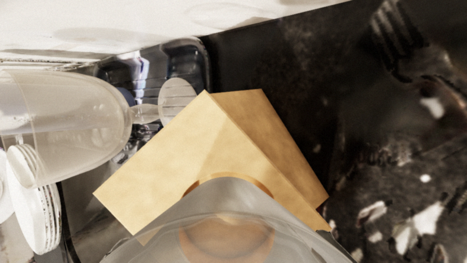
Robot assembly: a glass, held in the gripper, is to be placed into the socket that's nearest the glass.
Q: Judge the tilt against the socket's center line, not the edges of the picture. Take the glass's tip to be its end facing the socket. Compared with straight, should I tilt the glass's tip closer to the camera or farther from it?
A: Closer to the camera.

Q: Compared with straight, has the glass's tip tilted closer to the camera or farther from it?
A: Farther from the camera.

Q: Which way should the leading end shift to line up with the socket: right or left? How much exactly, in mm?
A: right, 0.4 mm

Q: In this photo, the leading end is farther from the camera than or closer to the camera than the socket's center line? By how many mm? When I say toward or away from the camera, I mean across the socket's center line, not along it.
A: closer, 0.1 mm

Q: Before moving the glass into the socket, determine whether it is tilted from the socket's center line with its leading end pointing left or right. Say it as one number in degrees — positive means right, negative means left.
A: 0
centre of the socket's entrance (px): (227,224)
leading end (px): (226,228)
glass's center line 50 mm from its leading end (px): (226,250)
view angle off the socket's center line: 21°
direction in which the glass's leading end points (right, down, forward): [-0.02, 0.13, 0.99]
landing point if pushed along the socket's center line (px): (227,224)
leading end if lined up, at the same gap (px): (227,228)
